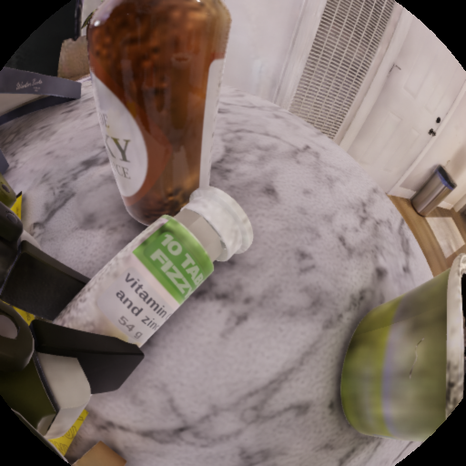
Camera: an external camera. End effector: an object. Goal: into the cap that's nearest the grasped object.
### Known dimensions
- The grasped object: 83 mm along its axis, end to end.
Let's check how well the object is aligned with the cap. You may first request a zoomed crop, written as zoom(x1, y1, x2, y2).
zoom(80, 160, 280, 360)
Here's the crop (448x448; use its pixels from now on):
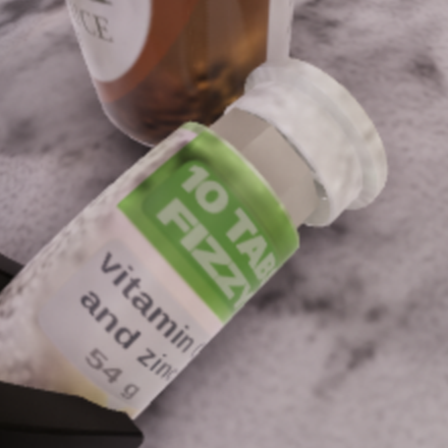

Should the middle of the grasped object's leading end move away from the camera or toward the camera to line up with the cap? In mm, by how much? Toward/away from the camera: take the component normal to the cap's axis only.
away, 1.9 mm

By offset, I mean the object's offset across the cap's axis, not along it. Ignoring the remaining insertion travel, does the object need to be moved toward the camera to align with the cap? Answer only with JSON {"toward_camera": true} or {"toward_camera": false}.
{"toward_camera": false}

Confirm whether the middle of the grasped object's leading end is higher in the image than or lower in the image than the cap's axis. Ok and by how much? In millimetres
higher, 1.8 mm

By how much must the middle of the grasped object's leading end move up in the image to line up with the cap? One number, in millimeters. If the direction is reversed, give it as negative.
-1.8

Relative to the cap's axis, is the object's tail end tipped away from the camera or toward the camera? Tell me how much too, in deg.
away, 1°
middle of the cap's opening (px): [274, 170]
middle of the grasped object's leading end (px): [269, 160]
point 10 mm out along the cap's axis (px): [235, 205]

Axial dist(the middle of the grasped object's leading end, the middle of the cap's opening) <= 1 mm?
yes
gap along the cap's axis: 0.2 mm
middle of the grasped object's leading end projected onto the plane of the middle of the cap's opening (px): [270, 160]
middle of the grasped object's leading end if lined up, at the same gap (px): [273, 170]
